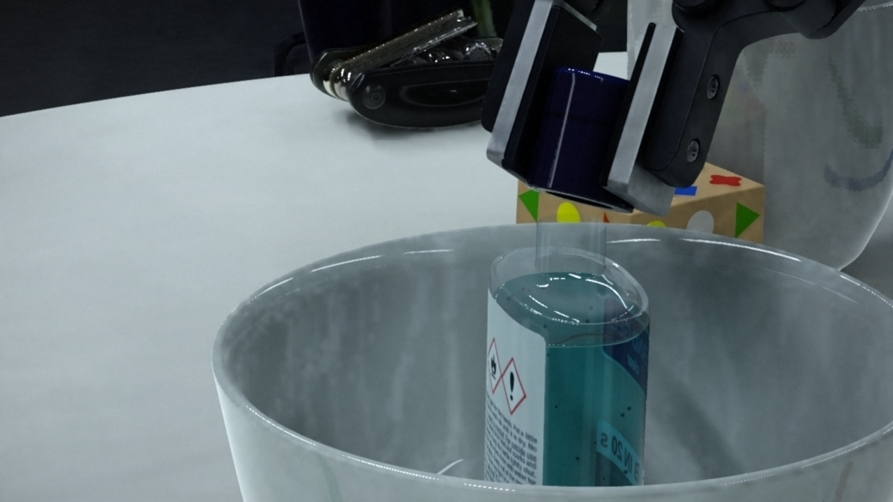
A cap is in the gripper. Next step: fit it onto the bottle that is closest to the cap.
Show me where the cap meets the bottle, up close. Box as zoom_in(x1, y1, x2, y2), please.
zoom_in(420, 40, 700, 320)
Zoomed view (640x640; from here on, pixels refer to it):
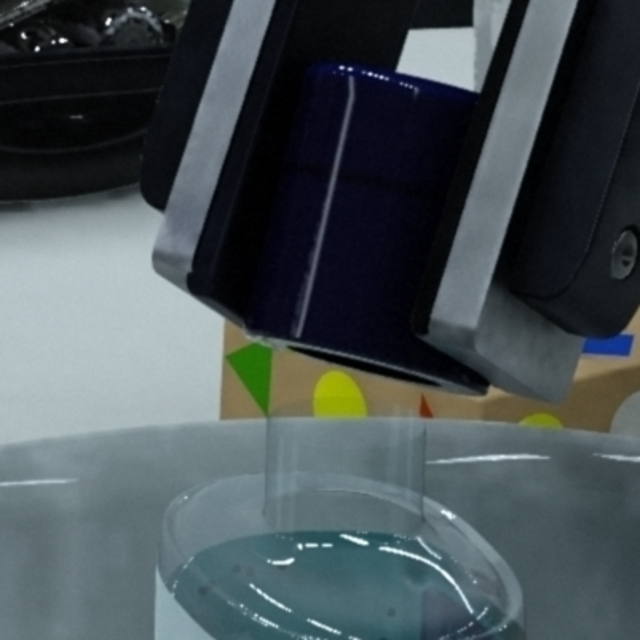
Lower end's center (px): [363, 366]
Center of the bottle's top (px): [341, 514]
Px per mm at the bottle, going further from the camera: 3.6
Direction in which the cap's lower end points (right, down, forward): [-0.25, 0.97, -0.03]
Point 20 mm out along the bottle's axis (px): [346, 314]
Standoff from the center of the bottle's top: 14.4 mm
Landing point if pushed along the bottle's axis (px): [359, 509]

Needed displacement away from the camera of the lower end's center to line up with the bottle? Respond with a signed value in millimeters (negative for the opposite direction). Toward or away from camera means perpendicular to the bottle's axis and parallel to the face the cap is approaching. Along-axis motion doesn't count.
-1.7

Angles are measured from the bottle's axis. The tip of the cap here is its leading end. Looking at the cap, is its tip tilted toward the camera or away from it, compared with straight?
toward

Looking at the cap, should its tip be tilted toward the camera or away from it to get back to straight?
away

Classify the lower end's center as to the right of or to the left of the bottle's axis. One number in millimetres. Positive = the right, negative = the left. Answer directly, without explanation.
1.7

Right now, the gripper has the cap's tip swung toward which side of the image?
Left

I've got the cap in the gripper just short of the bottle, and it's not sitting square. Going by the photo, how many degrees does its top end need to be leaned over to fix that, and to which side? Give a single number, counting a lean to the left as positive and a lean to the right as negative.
13°
